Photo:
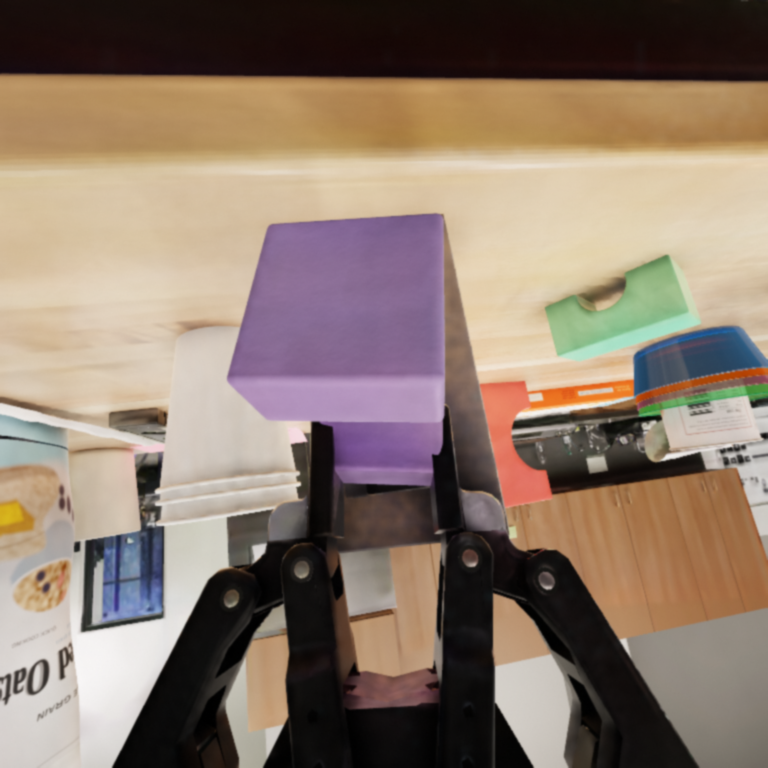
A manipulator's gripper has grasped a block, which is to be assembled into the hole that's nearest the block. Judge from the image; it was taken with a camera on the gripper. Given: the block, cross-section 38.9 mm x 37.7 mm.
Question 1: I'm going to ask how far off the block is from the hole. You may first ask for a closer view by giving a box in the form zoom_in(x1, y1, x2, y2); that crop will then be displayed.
zoom_in(200, 190, 610, 600)
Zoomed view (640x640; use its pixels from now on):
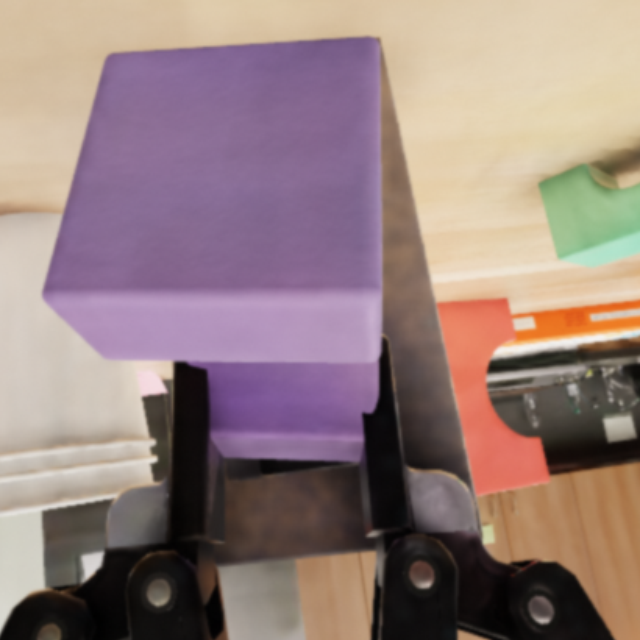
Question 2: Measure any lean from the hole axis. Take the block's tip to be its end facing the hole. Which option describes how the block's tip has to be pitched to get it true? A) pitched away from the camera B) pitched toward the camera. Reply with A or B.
B
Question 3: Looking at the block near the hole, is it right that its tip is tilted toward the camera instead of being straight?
No
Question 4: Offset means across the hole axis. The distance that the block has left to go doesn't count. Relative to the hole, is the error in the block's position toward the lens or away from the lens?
Toward the lens
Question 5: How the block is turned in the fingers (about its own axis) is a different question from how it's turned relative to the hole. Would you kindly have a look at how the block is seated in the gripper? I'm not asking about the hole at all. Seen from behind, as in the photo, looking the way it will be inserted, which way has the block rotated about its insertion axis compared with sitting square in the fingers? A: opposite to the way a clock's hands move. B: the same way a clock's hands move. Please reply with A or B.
B
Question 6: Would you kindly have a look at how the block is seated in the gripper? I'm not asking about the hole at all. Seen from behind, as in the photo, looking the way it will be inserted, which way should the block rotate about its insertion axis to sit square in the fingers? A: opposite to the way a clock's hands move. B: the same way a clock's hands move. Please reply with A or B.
A
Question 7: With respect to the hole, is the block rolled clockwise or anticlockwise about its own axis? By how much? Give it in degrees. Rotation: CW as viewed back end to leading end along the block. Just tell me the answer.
9° clockwise
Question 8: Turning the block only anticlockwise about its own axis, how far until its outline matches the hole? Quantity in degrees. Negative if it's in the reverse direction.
9
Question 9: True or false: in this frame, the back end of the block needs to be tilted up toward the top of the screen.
False
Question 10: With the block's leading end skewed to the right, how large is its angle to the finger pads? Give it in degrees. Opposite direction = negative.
4
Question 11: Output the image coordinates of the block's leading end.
[294, 374]
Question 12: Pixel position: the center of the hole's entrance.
[293, 385]
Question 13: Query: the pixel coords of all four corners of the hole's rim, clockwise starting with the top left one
[209, 319], [359, 287], [390, 460], [227, 483]
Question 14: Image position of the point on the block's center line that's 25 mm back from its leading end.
[279, 329]
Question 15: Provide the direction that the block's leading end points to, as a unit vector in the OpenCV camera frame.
[0.13, 0.45, 0.88]
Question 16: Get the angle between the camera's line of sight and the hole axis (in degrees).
16
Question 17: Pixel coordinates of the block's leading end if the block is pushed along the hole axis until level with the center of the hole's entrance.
[304, 377]
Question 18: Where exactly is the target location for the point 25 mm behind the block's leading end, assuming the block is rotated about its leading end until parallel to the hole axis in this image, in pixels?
[259, 363]
